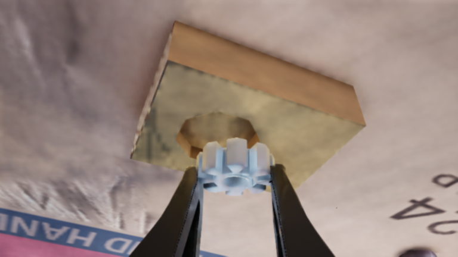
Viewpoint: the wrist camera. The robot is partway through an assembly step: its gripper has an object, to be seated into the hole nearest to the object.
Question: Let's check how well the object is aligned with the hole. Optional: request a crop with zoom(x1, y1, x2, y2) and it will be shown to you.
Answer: zoom(140, 0, 380, 240)
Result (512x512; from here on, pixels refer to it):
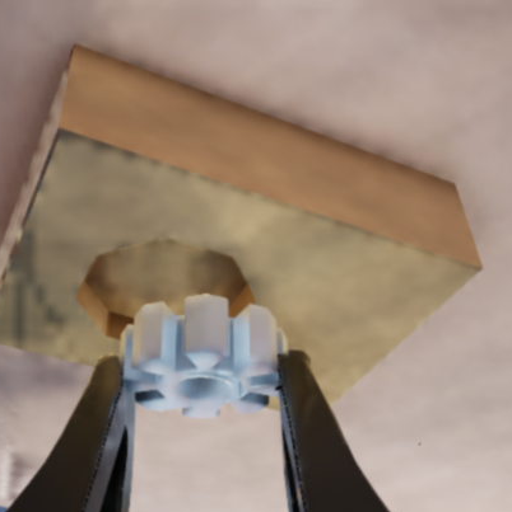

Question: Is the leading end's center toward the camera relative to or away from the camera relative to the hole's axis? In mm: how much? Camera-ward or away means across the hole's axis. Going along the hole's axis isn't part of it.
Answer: Toward, 2.1 mm

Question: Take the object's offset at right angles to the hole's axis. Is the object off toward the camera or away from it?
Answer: toward

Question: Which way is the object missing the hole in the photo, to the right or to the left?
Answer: It's missing it to the right.

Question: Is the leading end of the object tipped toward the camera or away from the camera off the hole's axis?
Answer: Toward

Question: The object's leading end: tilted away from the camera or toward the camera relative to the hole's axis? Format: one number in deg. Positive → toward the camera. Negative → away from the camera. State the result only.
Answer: 10

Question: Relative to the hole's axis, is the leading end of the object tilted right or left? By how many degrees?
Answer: Right, 1 degree

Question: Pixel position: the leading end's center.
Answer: [203, 333]

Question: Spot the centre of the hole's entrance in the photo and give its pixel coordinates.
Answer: [165, 299]

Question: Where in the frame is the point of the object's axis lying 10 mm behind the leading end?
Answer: [203, 379]

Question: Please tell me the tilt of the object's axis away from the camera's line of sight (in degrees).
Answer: 63 degrees

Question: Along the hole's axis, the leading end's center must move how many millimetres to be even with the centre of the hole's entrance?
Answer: 10.4 mm

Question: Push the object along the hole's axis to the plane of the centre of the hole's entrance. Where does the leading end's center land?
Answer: [203, 293]
